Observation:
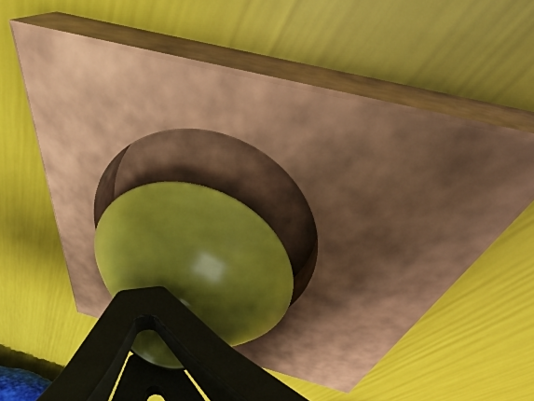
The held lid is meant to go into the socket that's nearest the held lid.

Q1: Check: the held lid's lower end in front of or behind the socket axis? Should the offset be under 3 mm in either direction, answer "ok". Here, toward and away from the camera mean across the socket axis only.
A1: behind
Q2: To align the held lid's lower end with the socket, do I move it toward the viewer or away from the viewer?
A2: toward
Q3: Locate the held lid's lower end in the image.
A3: (189, 278)
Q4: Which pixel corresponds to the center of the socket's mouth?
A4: (198, 251)
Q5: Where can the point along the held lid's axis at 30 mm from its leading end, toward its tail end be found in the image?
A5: (162, 338)
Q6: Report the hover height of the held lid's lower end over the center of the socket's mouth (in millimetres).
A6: 1 mm
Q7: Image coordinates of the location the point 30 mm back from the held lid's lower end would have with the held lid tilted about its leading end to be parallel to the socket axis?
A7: (163, 337)
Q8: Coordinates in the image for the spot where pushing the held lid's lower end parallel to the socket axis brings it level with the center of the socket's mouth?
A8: (190, 276)
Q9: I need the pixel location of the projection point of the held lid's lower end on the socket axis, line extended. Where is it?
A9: (197, 253)
